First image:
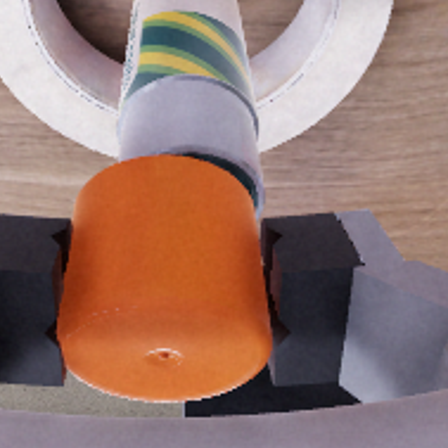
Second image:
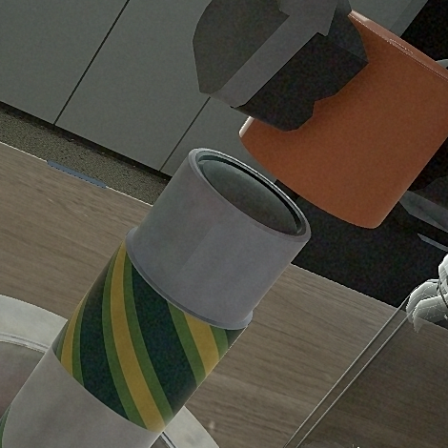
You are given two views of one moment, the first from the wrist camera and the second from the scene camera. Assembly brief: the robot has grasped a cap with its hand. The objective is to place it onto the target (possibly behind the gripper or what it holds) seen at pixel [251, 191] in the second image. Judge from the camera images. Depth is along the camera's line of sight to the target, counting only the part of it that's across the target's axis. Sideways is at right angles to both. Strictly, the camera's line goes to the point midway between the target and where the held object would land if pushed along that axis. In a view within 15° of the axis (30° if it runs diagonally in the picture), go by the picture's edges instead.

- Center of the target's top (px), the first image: [189, 204]
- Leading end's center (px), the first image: [164, 219]
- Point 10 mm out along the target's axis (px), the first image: [190, 249]
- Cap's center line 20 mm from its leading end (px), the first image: [163, 331]
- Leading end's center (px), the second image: [308, 176]
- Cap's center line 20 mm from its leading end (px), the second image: [385, 70]
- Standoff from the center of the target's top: 8 mm
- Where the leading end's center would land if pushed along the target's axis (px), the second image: [278, 215]
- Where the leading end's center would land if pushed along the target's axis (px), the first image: [165, 183]
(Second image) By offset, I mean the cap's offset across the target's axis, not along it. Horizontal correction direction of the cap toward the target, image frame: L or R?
L
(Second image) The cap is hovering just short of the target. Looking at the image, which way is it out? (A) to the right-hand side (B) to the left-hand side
A
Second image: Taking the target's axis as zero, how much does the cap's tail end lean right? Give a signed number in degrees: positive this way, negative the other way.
-2
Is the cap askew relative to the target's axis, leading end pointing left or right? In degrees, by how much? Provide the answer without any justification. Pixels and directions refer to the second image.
Right, 2°
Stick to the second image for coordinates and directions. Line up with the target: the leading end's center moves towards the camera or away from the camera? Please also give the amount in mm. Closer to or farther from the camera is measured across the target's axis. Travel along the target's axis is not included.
Away, 1 mm
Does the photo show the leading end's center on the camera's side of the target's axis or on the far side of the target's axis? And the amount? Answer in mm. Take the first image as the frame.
Camera's side, 5 mm
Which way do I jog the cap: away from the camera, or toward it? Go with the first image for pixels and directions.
away
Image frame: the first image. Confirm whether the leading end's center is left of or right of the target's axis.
Left
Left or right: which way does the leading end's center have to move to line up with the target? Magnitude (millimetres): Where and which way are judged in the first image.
Right, 4 mm
